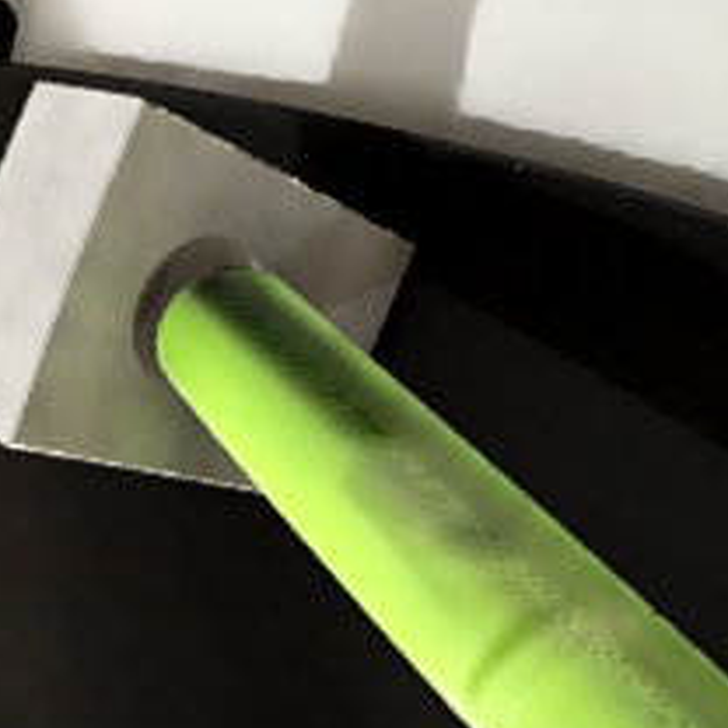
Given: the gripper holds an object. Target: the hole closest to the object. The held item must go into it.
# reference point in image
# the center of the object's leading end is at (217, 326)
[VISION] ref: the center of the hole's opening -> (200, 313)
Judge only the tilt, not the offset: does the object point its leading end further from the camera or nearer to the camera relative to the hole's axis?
further
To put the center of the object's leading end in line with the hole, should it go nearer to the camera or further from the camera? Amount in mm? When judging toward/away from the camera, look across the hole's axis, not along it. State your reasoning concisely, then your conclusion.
Leading end at (217, 326), hole at (200, 313)
Gap along the axis ≈ 2.5 mm
Pushed straight in, it lands at (206, 321)
Its miss has a component of 7.9 px further from the camera
Scale that way ≈ 5.63 px/mm
Offset = 7.9 / 5.63 = 1.4 mm
Final answer: nearer, 1.4 mm
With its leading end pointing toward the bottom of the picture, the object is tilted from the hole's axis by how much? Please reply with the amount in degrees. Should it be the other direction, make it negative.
-13
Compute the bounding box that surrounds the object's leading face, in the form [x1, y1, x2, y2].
[153, 262, 278, 387]
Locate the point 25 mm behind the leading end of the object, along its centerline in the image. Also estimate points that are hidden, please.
(315, 424)
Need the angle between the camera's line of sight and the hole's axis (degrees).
41 degrees
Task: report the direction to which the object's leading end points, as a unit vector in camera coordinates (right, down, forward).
[-0.58, -0.60, 0.55]
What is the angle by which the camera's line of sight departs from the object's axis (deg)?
39 degrees
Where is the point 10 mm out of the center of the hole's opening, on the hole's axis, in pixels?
(248, 335)
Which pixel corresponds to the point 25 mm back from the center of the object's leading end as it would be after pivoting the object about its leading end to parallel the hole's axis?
(349, 386)
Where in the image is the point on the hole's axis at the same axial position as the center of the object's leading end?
(212, 318)
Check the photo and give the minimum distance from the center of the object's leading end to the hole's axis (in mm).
1.5 mm
